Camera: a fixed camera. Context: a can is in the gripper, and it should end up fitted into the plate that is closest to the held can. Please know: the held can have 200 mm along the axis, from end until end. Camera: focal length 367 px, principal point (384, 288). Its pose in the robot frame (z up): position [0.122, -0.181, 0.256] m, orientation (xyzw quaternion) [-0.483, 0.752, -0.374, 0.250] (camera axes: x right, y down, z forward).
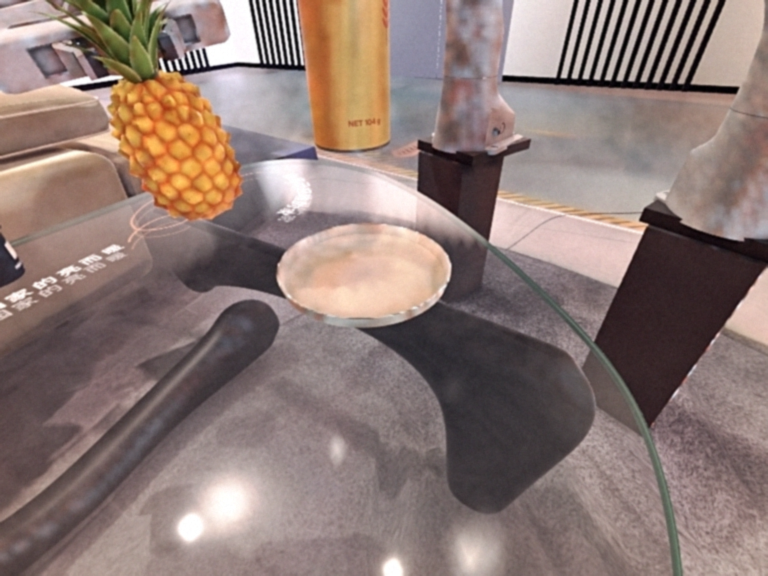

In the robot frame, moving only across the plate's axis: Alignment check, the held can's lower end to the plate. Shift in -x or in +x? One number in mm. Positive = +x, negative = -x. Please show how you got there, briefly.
Move right ≈ 4.0 mm, along [-0.34, -0.94, 0.00]
Move away from the camera ≈ 13.6 mm, along [0.94, -0.34, 0.00]
x: 4.0 × -0.34 + 13.6 × 0.94 = 11.4 mm
Answer: 11.4
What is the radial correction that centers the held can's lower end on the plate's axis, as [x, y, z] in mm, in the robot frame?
[11.4, -8.3, 0.0]
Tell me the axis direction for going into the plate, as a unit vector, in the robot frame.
[0.00, 0.00, -1.00]
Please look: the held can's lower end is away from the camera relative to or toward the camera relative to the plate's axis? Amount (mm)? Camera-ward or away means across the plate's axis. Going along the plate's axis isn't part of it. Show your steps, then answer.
Lower end at (352, 142), plate at (363, 262)
Gap along the axis ≈ 137.8 mm
Pushed straight in, it lands at (360, 269)
Its miss has a component of 6.5 px toward the camera
Scale that way ≈ 0.48 px/mm
Offset = 6.5 / 0.48 = 13.5 mm
Answer: Toward, 13.5 mm
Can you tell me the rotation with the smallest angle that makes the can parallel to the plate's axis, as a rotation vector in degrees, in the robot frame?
[0, 0, 0]
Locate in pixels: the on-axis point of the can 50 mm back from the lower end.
(348, 79)
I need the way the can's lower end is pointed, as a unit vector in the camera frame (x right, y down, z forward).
[0.02, 0.81, 0.59]
